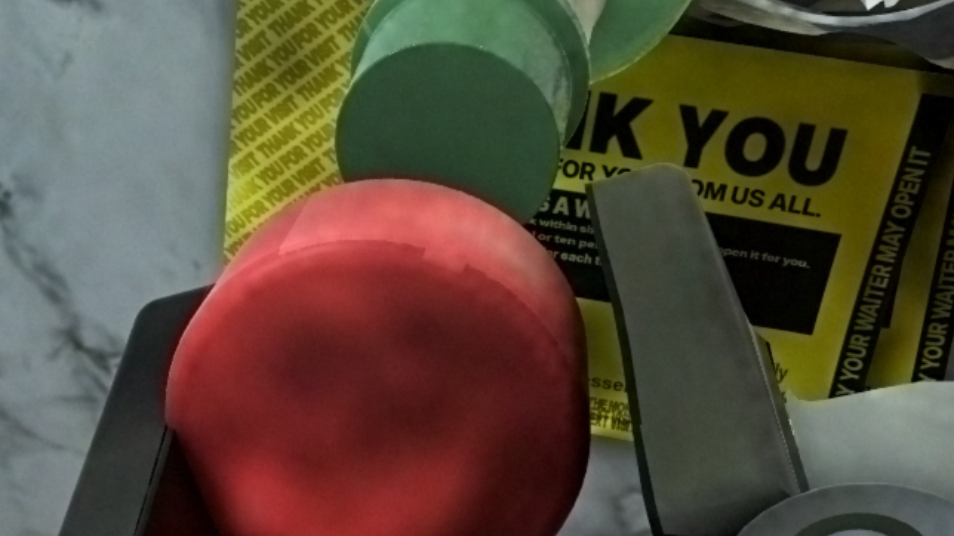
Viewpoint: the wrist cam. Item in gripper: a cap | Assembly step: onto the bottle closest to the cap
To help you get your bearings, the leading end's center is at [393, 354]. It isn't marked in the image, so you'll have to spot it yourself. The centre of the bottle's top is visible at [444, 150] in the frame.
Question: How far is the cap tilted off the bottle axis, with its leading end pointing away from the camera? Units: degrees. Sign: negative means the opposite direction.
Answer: 8

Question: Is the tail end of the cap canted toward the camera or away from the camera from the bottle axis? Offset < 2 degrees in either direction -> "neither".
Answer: Toward

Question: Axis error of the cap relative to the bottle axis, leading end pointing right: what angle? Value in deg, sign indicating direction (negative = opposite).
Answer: 0

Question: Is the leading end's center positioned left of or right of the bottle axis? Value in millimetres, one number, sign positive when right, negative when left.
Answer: 0.4
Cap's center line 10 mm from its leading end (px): [376, 418]
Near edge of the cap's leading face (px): [442, 179]
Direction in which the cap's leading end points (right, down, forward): [0.18, -0.30, 0.94]
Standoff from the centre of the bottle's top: 35.7 mm
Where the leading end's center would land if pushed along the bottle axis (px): [448, 152]
